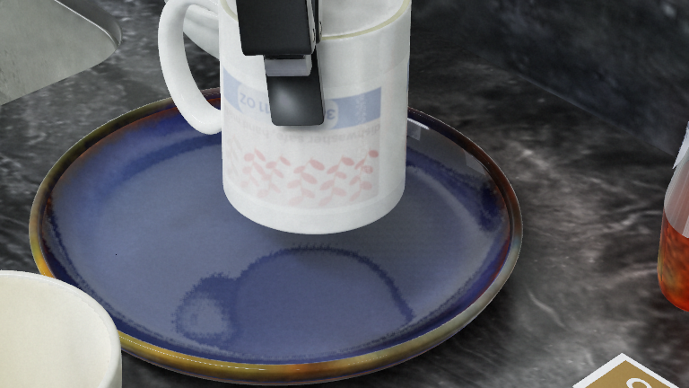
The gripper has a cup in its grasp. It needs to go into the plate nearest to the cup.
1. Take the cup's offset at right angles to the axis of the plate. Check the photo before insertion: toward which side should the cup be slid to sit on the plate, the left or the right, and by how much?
The left, 16.4 mm
